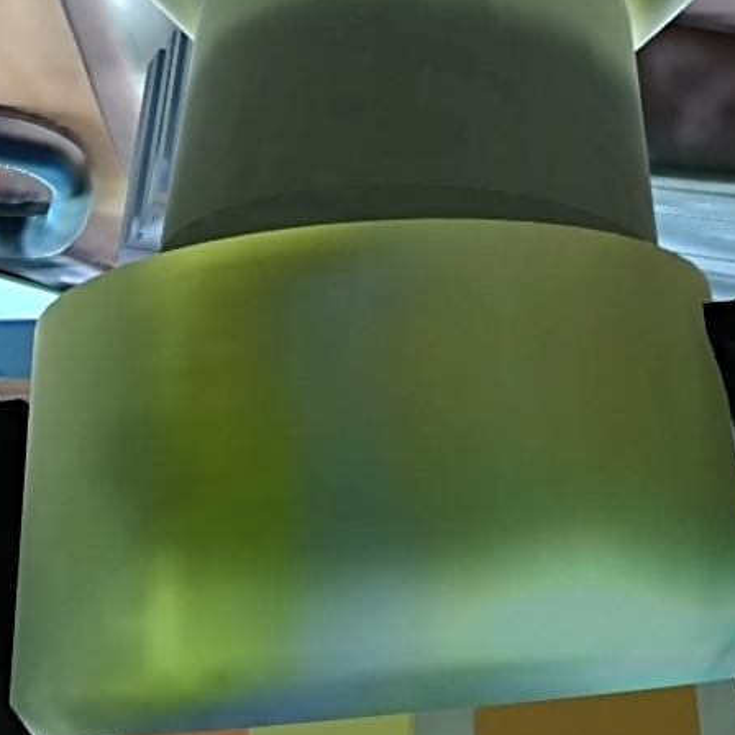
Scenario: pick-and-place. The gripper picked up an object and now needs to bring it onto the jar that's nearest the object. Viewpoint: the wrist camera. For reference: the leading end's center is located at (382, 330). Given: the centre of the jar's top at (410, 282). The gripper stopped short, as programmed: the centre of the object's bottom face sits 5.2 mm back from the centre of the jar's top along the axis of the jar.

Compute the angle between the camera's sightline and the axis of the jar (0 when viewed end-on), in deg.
71 degrees
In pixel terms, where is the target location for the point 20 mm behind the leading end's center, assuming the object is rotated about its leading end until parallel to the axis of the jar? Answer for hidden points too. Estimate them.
(372, 653)
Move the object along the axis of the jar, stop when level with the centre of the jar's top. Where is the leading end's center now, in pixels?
(385, 259)
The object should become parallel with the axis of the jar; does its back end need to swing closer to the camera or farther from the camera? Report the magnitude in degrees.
closer, 3 degrees
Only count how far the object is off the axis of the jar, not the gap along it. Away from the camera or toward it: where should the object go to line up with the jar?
Away from it
